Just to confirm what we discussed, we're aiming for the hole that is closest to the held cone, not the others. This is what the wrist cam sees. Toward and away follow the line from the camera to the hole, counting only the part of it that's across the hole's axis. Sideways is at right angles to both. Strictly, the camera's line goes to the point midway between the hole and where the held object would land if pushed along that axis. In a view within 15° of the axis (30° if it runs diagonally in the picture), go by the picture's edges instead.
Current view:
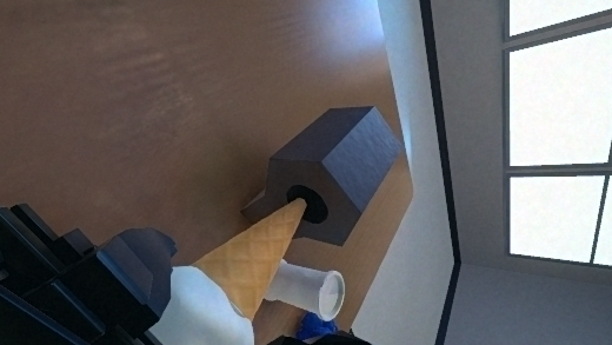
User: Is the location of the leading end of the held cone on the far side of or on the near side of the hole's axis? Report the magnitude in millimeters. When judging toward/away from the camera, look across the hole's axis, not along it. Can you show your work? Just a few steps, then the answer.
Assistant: Leading end at (303, 201), hole at (306, 205)
Gap along the axis ≈ 3.7 mm
Pushed straight in, it lands at (307, 196)
Its miss has a component of 7.1 px to the near side
Scale that way ≈ 1.31 px/mm
Offset = 7.1 / 1.31 = 5.4 mm
=> Near side, 5.4 mm
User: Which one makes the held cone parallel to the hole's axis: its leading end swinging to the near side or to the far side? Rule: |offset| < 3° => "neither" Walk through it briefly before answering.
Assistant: If it were straight, the held cone would be seen about 52° from end-on
It's seen about 57° from end-on
Its back end leans 57 - 52 = 5° to the far side, so its leading end points to the near side
=> Far side
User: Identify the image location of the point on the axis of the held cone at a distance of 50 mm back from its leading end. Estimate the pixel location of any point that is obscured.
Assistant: (223, 290)
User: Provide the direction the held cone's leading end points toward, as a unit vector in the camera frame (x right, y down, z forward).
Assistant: [0.54, -0.61, 0.58]
